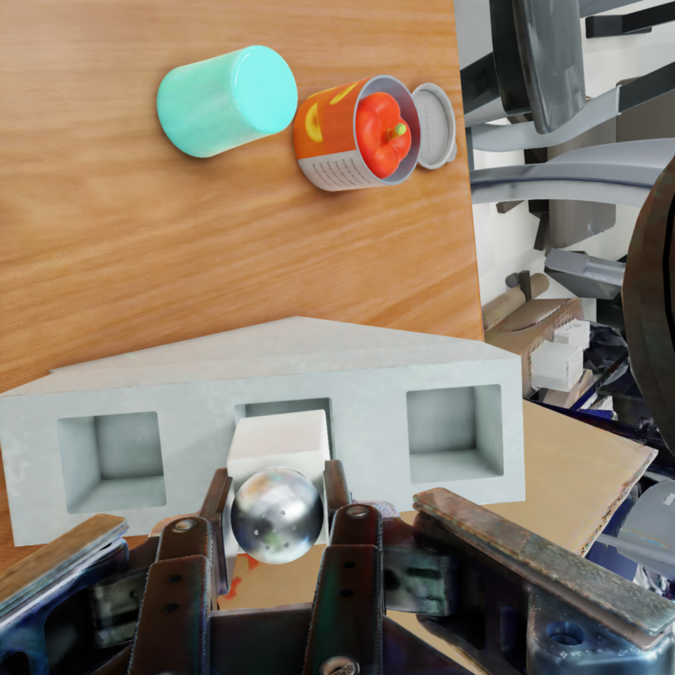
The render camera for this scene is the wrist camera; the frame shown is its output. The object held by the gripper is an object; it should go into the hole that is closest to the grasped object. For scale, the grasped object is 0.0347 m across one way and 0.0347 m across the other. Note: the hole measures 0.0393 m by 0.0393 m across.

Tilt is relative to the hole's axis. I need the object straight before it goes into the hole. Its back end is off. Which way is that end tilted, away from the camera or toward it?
Toward the camera.
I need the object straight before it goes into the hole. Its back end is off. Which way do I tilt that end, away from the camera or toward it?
Away from the camera.
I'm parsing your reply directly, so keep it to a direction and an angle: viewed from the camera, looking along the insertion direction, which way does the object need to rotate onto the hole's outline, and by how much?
clockwise 1.7°
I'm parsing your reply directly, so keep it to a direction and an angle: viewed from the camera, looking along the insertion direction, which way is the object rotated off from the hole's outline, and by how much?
counterclockwise 1.7°
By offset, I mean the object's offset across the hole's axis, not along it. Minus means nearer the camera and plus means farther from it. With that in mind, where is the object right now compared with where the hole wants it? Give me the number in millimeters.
+2.3 mm
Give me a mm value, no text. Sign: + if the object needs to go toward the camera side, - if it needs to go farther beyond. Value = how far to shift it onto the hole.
2.3
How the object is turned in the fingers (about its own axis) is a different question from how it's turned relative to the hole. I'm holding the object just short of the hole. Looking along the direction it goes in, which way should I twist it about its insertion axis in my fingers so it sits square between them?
Clockwise
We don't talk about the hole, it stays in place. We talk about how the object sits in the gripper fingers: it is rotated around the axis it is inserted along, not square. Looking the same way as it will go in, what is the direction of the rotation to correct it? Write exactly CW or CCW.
CW
